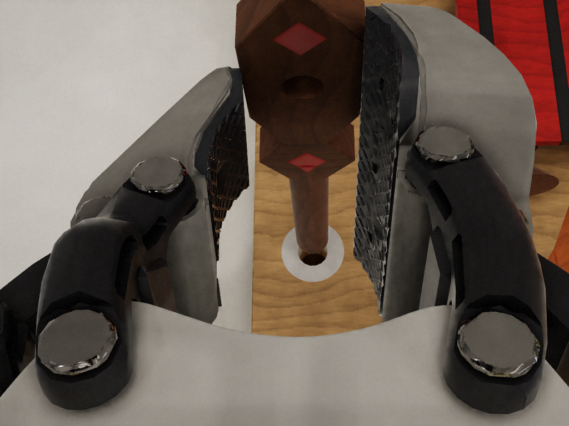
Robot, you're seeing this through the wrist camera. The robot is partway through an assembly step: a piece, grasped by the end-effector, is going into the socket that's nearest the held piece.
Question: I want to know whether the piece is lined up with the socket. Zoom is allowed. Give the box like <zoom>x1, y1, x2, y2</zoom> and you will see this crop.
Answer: <zoom>260, 190, 380, 310</zoom>
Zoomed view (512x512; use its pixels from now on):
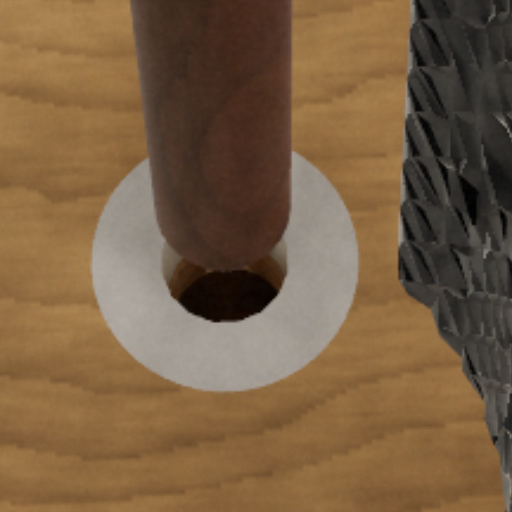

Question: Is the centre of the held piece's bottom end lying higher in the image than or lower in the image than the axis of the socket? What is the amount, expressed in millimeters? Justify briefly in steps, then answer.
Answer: Leading end at (223, 221), socket at (224, 260)
Gap along the axis ≈ 22.9 mm
Pushed straight in, it lands at (230, 291)
Its miss has a component of 30.7 px toward the bottom of the picture
Scale that way ≈ 10.81 px/mm
Offset = 30.7 / 10.81 = 2.8 mm
Final answer: lower, 2.8 mm

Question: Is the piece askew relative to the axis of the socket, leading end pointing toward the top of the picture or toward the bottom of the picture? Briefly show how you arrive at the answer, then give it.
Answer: Leading end at (223, 221)
30 mm back along its center line: (216, 84)
If it were straight, that would be at (213, 108)
The difference has a component of 24.2 px toward the top of the picture
At about 13.11 px/mm, that's 24.2 / 13.11 = 1.8 mm
Its top leans asin(1.8 / 30) = 3° that way, so its leading end points toward the bottom of the picture
Final answer: down

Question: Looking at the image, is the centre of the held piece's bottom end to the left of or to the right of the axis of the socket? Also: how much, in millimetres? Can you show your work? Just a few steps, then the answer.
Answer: Leading end at (223, 221), socket at (224, 260)
Gap along the axis ≈ 22.9 mm
Pushed straight in, it lands at (230, 291)
Its miss has a component of 5.3 px to the right
Scale that way ≈ 11.16 px/mm
Offset = 5.3 / 11.16 = 0.5 mm
Final answer: right, 0.5 mm
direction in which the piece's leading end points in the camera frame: [0.06, 0.37, 0.93]
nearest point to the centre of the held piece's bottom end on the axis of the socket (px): (217, 188)
